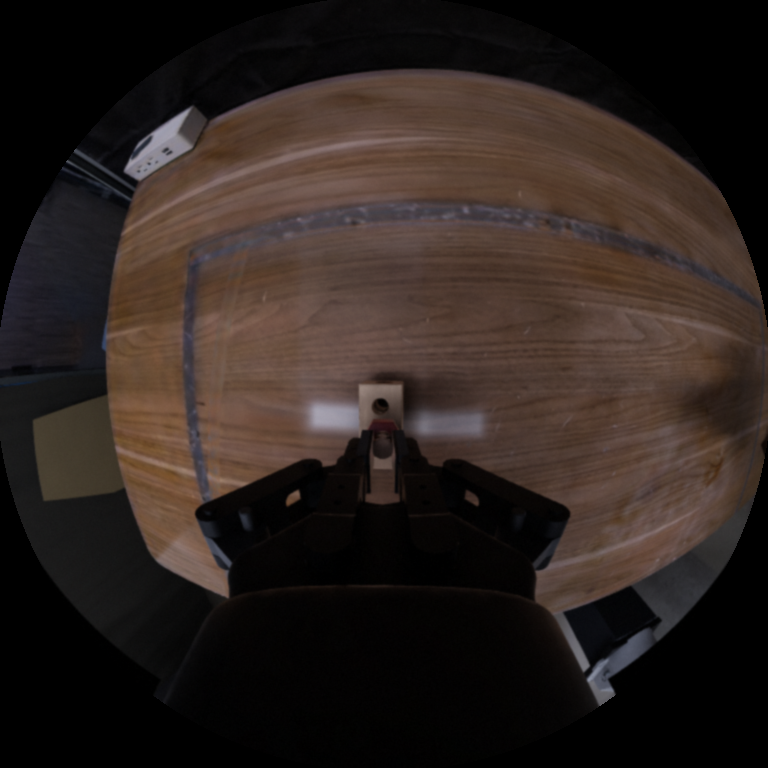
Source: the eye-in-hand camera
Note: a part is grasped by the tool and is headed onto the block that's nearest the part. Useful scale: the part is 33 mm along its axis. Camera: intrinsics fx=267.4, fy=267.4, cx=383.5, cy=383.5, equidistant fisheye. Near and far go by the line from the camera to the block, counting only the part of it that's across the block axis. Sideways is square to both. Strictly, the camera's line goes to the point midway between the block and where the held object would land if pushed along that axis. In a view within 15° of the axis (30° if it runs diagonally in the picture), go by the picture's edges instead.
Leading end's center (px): x=382, y=435
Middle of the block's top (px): x=380, y=428
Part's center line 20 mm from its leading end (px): x=382, y=443
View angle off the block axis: 16°
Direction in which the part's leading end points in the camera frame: [0.00, -0.06, 1.00]
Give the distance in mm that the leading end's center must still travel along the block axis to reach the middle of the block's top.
Can't tell exactly from this far: roughly 0 to 12 mm. A closer look would help.
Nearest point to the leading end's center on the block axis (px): x=379, y=429
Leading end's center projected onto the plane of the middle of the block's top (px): x=383, y=434
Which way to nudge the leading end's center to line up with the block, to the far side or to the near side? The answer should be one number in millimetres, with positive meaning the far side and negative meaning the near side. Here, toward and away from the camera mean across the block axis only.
-3
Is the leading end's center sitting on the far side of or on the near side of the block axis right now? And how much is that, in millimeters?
3 mm to the far side
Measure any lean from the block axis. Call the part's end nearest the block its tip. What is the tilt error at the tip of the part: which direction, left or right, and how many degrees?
Left, 5°
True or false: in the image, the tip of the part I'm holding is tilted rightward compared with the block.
False
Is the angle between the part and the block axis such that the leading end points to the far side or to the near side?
Far side
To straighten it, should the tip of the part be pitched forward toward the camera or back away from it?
The tip should be pitched forward toward the camera.
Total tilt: 6°
